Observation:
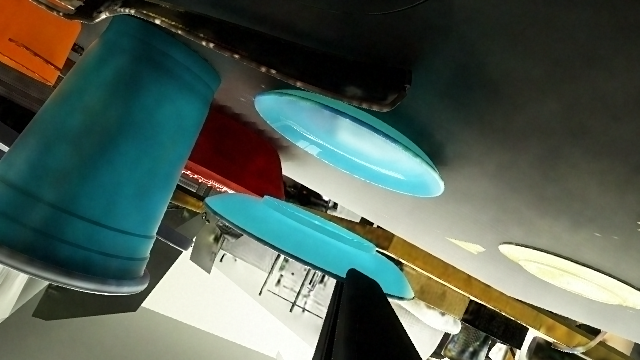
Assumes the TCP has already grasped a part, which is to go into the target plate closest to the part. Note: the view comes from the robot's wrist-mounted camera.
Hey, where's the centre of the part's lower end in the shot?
(320, 220)

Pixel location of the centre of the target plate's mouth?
(345, 150)

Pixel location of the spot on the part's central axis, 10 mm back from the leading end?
(311, 241)

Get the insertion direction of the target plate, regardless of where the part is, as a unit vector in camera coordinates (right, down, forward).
[0.44, -0.89, 0.14]

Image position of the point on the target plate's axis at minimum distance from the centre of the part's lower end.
(312, 217)

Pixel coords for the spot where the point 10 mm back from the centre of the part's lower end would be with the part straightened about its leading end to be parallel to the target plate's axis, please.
(310, 241)

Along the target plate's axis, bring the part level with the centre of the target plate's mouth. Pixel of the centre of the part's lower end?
(356, 149)

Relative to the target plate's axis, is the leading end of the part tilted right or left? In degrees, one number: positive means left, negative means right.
1.6

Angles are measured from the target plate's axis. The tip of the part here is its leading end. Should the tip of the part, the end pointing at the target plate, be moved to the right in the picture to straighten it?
Yes

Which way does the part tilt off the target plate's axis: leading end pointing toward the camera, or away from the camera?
toward

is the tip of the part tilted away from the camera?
no

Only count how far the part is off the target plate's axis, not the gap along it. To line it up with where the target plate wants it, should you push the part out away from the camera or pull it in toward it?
Push out
